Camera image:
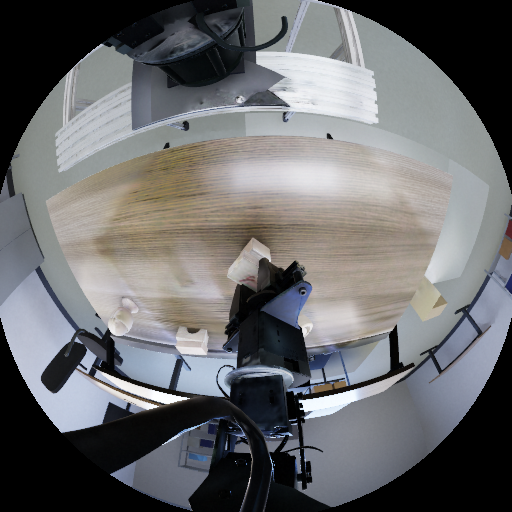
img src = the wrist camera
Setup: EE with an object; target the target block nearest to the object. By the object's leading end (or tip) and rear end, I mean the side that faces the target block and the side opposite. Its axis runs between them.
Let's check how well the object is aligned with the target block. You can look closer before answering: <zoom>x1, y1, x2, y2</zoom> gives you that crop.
<zoom>200, 210, 300, 310</zoom>
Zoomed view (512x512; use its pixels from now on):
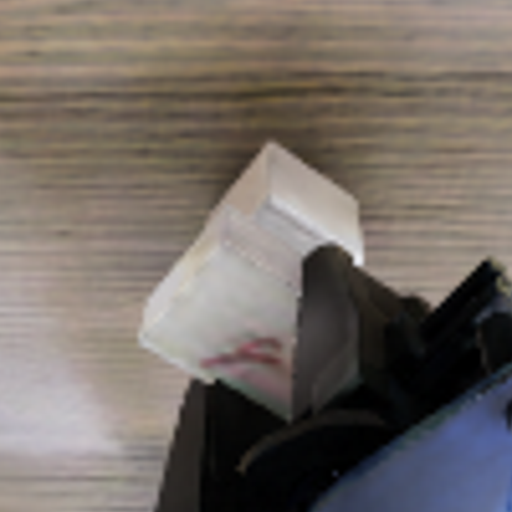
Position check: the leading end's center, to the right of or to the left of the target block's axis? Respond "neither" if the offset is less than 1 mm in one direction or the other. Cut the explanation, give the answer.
Right
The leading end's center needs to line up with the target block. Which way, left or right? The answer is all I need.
Left
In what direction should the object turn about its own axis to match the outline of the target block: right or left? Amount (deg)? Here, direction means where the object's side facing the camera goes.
Left, 1°
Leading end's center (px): [302, 327]
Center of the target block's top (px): [280, 270]
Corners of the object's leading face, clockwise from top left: [227, 202], [451, 350], [365, 431], [146, 300]
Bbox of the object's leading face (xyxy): [146, 202, 451, 431]
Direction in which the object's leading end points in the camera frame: [-0.01, -0.49, 0.87]
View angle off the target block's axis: 33°
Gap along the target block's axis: 25.1 mm
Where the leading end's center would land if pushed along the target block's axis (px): [301, 262]
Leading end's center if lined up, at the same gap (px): [279, 334]
